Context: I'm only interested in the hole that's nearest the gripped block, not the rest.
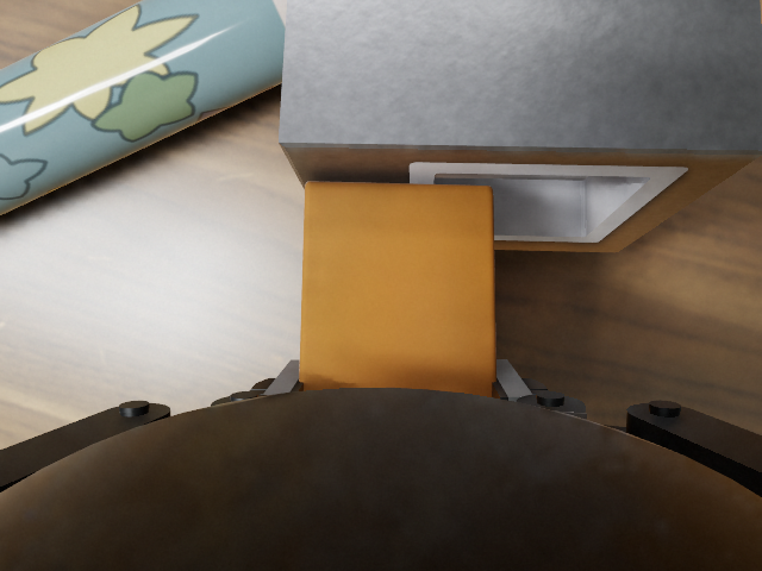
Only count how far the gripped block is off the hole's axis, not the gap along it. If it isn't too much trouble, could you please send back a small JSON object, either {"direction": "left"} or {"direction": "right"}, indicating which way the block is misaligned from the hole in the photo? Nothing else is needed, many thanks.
{"direction": "left"}
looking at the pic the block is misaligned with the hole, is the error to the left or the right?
to the left
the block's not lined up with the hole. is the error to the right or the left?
to the left
